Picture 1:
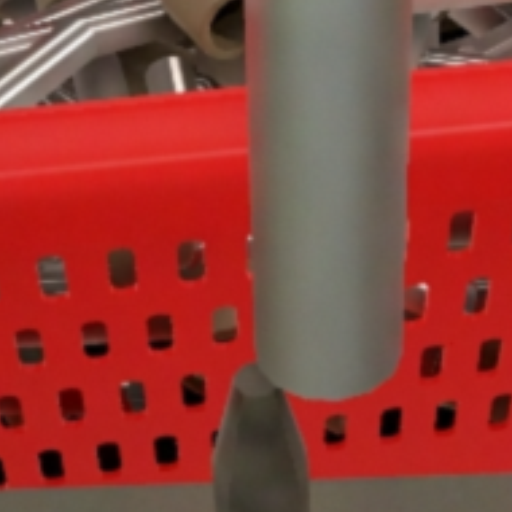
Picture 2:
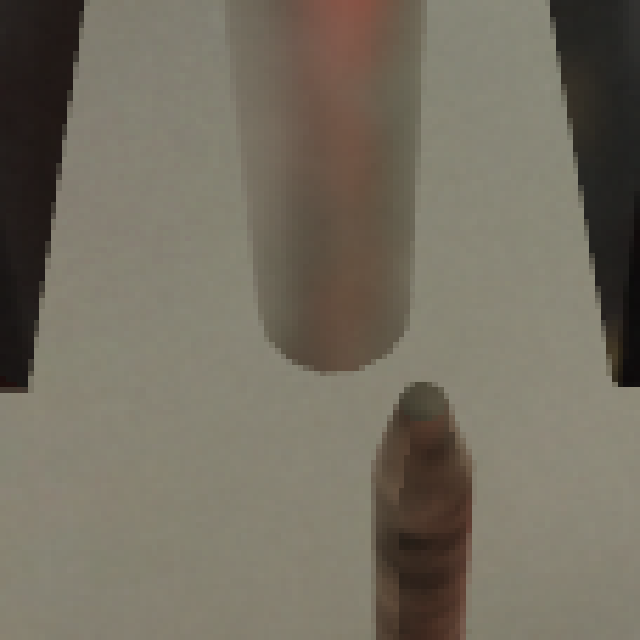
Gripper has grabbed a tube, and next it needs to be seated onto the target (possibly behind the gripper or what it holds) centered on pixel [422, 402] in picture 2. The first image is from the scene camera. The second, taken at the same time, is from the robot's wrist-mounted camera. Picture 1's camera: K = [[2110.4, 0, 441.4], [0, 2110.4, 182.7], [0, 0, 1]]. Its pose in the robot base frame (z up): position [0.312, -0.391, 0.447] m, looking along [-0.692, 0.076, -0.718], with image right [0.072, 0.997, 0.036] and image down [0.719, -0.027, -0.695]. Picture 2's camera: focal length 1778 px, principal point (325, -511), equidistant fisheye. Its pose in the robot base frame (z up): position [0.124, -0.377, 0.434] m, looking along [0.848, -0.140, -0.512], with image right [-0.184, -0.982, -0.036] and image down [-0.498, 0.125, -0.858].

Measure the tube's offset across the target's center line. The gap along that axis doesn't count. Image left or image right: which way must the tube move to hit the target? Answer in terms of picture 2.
Image right
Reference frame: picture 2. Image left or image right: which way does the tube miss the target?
Image left
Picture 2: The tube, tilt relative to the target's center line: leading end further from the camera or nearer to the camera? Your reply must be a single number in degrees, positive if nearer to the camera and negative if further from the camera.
-8
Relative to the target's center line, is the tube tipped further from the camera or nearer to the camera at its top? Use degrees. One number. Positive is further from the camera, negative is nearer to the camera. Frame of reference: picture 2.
-8
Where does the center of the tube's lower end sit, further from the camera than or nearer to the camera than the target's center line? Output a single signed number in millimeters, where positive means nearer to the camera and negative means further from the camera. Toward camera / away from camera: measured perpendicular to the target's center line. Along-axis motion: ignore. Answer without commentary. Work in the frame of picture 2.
-3.8
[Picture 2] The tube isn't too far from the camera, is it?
Yes, it is.
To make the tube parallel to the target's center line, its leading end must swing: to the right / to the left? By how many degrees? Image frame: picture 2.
right, 1 degree
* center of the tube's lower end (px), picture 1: (328, 349)
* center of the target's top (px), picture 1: (257, 379)
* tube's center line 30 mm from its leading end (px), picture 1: (328, 47)
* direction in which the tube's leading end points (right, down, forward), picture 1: [-0.03, 0.79, 0.62]
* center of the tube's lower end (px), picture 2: (334, 305)
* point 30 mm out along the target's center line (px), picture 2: (424, 191)
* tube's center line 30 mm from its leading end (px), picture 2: (328, 113)
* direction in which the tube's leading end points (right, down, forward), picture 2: [0.02, 0.78, 0.62]
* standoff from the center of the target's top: 9.7 mm
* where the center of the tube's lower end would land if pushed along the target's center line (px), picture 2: (338, 366)
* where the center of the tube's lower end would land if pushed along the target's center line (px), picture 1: (328, 421)
